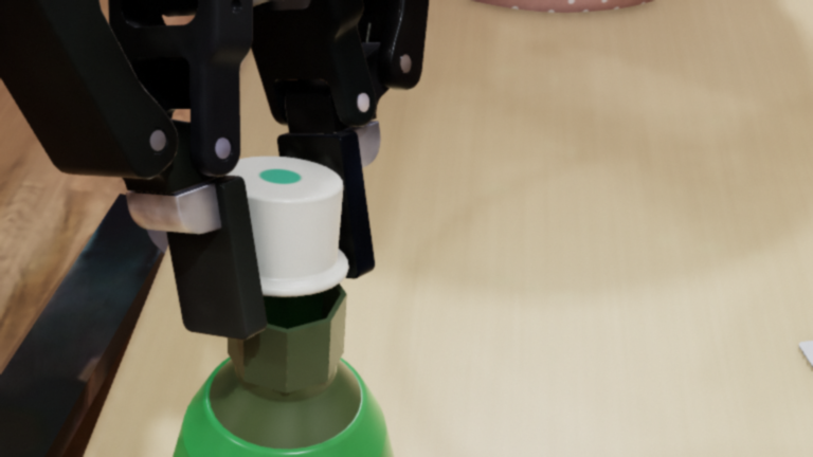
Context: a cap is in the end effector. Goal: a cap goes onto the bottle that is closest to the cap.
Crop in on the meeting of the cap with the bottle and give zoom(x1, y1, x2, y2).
zoom(140, 140, 390, 390)
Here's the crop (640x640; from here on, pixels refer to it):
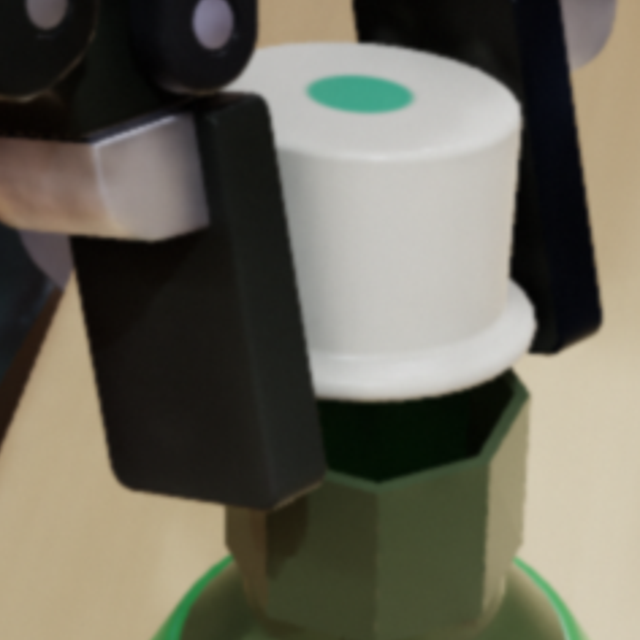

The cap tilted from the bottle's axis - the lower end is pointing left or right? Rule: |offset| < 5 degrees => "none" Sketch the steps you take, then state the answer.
Lower end at [345, 321]
20 mm back along its center line: [358, 127]
If it were straight, that would be at [347, 151]
The difference has a component of 10.7 px right
At about 10.86 px/mm, that's 10.7 / 10.86 = 1.0 mm
Its top leans asin(1.0 / 20) = 3° that way, so its lower end points left
Answer: none

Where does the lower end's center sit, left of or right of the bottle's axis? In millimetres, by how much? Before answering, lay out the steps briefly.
Lower end at [345, 321], bottle at [377, 393]
Gap along the axis ≈ 6.7 mm
Pushed straight on, it lands at [344, 375]
Its miss has a component of 32.4 px left
Scale that way ≈ 10.41 px/mm
Offset = 32.4 / 10.41 = 3.1 mm
Answer: Left, 3.1 mm

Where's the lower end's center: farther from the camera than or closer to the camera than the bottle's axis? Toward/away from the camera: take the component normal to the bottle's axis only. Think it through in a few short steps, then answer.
Lower end at [345, 321], bottle at [377, 393]
Gap along the axis ≈ 6.7 mm
Pushed straight on, it lands at [344, 375]
Its miss has a component of 17.2 px farther from the camera
Scale that way ≈ 6.53 px/mm
Offset = 17.2 / 6.53 = 2.6 mm
Answer: Farther

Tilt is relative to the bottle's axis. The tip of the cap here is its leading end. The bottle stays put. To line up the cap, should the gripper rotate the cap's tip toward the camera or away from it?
Rotate the tip 14° away from the camera.

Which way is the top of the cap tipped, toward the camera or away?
away

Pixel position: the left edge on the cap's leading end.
[153, 311]

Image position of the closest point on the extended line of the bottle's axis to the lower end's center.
[378, 339]

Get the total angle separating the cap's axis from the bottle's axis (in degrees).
14 degrees
